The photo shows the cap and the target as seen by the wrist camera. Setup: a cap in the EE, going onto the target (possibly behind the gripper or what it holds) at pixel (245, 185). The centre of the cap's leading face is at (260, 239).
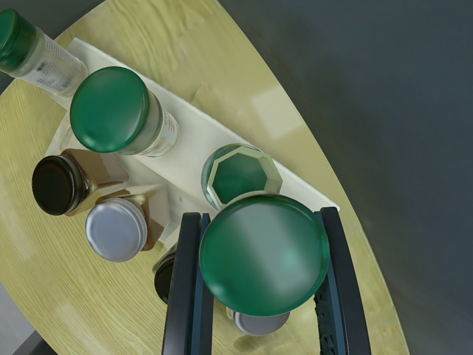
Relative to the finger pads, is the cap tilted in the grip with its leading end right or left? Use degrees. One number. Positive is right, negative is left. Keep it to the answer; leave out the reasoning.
-1

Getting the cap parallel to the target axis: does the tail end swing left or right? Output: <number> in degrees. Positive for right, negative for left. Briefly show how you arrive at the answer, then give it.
Leading end at (260, 239)
20 mm back along its center line: (265, 258)
If it were straight, that would be at (275, 262)
The difference has a component of 10.2 px left
At about 3.63 px/mm, that's 10.2 / 3.63 = 2.8 mm
Its tail end leans asin(2.8 / 20) = 8° that way, so its leading end points right
Answer: 8

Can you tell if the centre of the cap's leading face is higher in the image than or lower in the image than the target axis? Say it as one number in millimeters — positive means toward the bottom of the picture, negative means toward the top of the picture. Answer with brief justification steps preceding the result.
Leading end at (260, 239), target at (245, 185)
Gap along the axis ≈ 10.1 mm
Pushed straight on, it lands at (255, 231)
Its miss has a component of 47.1 px toward the bottom of the picture
Scale that way ≈ 2.59 px/mm
Offset = 47.1 / 2.59 = 18.2 mm
Answer: 18.2

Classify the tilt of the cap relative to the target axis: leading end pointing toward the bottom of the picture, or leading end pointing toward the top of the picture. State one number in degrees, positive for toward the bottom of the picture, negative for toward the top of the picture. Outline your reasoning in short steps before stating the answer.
Leading end at (260, 239)
20 mm back along its center line: (265, 258)
If it were straight, that would be at (275, 262)
The difference has a component of 3.9 px toward the top of the picture
At about 3.38 px/mm, that's 3.9 / 3.38 = 1.2 mm
Its tail end leans asin(1.2 / 20) = 3° that way, so its leading end points toward the bottom of the picture
Answer: 3
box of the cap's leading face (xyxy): [211, 190, 308, 284]
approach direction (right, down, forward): [-0.10, -0.06, 0.99]
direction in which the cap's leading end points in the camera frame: [0.04, 0.00, 1.00]
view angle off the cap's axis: 15 degrees
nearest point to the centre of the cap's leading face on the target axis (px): (250, 187)
